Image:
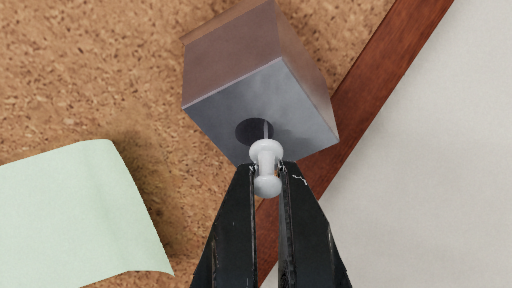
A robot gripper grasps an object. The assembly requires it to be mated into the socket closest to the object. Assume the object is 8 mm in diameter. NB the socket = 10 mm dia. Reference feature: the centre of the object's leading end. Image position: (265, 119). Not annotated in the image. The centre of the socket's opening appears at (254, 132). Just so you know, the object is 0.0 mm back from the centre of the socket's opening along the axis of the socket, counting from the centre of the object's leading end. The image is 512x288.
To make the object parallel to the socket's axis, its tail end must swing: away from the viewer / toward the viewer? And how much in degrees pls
Away, 1.6 degrees
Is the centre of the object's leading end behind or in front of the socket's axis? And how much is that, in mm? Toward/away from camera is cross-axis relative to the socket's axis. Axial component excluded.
In front, 4.1 mm
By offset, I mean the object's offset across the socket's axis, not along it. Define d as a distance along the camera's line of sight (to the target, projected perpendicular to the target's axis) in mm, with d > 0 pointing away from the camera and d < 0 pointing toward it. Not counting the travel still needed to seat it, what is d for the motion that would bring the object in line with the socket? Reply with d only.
4.1
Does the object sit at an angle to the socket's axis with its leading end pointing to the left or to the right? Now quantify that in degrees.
Right, 2.9 degrees
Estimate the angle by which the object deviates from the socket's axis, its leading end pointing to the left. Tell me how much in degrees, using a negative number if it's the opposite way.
-2.9
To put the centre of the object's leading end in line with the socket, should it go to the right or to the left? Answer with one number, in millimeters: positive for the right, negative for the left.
-3.1
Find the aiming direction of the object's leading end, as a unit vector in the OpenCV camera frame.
[0.00, -0.68, 0.73]
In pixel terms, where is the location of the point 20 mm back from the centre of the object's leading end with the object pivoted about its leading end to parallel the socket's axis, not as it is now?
(271, 178)
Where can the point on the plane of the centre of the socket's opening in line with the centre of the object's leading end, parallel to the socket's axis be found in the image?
(265, 119)
